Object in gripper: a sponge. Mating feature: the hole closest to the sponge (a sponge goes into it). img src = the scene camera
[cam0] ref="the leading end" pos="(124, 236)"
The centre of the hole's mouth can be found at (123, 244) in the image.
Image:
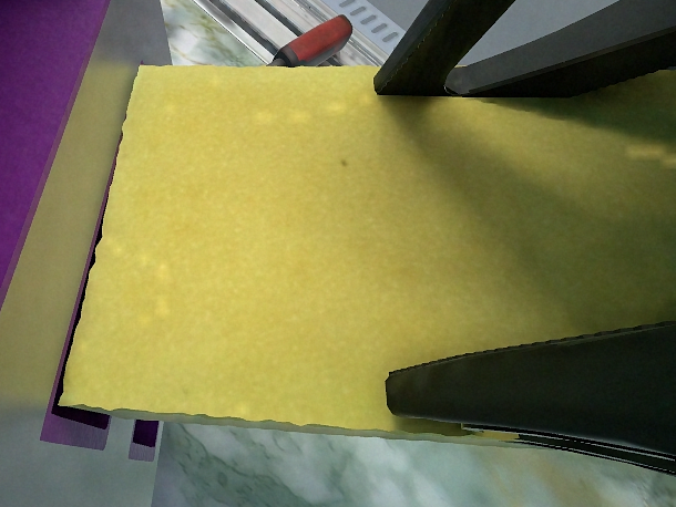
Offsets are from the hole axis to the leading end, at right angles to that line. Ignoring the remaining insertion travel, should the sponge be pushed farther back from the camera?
Yes.

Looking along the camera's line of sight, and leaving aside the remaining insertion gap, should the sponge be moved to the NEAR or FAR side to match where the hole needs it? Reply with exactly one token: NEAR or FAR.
FAR

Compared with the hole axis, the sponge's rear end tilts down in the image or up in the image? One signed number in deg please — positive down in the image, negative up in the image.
-1

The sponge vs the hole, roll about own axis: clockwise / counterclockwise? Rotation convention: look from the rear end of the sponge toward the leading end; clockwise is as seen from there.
counterclockwise

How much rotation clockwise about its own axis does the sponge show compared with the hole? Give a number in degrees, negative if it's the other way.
-3

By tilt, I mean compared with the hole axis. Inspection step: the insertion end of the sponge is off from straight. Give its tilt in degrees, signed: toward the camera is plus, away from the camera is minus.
-3°

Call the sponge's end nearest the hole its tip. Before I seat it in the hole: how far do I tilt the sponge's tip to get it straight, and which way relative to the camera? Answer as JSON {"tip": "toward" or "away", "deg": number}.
{"tip": "toward", "deg": 3}
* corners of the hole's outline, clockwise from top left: (140, 73), (163, 157), (106, 432), (48, 412)
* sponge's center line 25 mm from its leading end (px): (250, 240)
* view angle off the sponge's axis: 67°
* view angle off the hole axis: 70°
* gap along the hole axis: 0.7 mm
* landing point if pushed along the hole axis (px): (121, 236)
